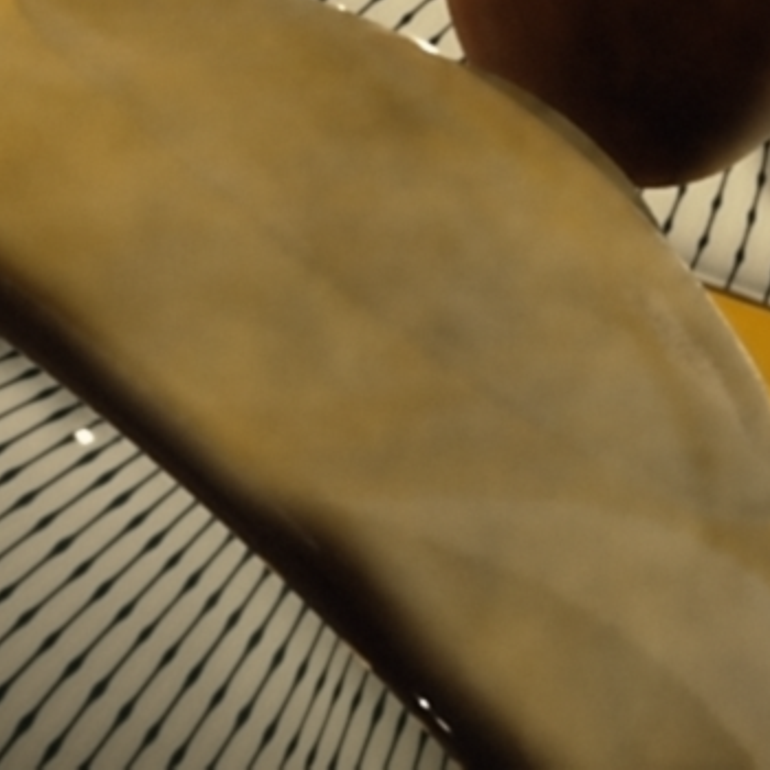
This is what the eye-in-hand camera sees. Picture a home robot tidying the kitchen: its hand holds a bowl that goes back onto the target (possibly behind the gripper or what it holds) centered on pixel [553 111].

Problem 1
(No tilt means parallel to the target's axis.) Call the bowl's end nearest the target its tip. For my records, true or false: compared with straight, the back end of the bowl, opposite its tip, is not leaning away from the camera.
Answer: True
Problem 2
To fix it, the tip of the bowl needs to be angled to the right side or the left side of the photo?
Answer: It needs to be angled to the left side.
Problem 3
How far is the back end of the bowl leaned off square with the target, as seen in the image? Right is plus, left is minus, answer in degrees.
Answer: -5°
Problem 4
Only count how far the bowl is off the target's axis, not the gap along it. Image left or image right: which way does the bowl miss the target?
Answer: Image left
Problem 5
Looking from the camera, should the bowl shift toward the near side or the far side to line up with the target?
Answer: Near side
